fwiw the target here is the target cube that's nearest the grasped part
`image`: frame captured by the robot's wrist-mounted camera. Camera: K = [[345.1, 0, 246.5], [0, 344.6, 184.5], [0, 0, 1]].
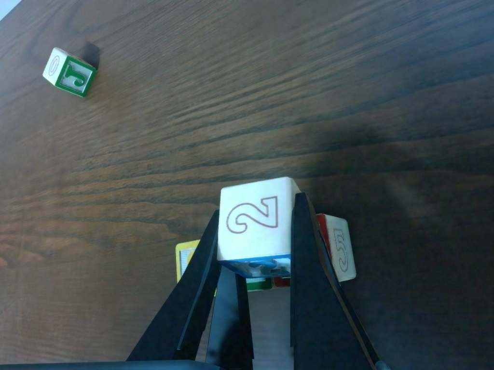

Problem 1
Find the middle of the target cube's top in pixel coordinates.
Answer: (298, 251)
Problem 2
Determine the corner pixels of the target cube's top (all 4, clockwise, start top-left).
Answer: (266, 223), (325, 211), (337, 283), (273, 288)
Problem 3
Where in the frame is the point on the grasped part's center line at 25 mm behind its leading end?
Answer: (257, 222)
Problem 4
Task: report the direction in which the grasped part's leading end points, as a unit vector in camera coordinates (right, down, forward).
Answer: [0.38, 0.44, 0.81]
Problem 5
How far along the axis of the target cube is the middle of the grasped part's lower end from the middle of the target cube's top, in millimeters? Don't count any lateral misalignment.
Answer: 10.0 mm
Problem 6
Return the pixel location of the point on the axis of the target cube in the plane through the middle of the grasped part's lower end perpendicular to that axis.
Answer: (288, 251)
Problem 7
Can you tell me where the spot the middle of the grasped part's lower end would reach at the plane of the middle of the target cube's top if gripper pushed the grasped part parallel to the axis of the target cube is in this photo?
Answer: (288, 242)
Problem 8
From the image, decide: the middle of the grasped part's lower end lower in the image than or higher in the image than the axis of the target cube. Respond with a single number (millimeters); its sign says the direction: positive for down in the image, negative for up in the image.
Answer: -3.6
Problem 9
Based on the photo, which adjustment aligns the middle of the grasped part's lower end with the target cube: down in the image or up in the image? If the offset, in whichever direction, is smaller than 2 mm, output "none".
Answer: down
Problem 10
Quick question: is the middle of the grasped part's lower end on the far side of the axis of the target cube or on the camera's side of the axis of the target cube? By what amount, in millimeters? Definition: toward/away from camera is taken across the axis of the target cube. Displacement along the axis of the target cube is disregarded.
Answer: far side, 5.1 mm
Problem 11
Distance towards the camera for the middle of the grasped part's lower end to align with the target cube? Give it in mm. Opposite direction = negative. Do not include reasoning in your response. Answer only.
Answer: 5.1
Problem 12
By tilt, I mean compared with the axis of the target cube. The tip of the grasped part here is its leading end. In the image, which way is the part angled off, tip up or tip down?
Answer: Tip down
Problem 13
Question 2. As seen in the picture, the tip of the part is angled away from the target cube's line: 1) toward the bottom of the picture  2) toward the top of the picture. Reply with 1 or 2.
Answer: 1
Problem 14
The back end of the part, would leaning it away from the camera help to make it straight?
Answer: Yes
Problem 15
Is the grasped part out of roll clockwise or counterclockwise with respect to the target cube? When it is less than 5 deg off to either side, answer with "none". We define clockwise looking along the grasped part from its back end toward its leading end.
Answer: none
